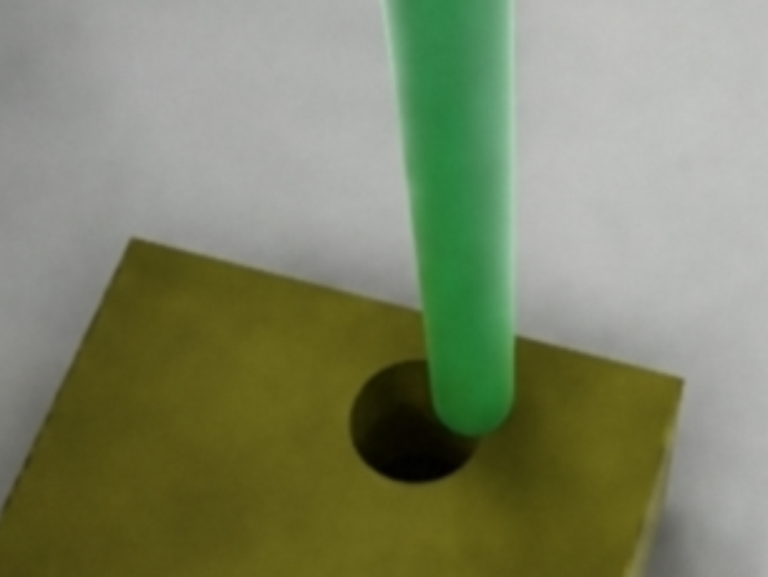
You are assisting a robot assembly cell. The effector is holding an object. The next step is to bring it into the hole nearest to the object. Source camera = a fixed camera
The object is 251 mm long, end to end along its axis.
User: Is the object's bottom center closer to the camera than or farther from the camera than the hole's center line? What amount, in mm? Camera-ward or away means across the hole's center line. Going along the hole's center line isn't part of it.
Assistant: 1.0 mm farther

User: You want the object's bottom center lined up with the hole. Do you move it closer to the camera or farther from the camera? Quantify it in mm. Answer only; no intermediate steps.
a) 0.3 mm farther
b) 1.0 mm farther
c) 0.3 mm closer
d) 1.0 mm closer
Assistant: d

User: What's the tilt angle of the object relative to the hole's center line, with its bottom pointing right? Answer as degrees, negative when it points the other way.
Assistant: 2

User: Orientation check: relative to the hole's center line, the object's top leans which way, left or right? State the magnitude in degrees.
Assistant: 2 degrees left

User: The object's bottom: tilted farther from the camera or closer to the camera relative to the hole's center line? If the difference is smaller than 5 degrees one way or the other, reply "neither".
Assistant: Farther

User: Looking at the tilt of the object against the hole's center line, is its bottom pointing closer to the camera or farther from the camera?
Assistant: Farther

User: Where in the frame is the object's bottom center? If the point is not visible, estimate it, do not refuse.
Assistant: (473, 393)

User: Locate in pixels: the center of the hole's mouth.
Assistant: (417, 420)

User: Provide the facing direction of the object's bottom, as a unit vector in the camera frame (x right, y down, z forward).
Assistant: [-0.04, 0.35, 0.94]

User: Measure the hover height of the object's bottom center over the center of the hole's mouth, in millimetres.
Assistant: 3.2

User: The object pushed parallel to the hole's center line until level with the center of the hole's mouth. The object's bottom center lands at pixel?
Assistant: (472, 410)

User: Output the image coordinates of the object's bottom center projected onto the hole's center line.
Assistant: (417, 402)

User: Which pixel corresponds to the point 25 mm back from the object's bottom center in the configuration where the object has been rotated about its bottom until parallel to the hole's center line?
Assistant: (477, 240)
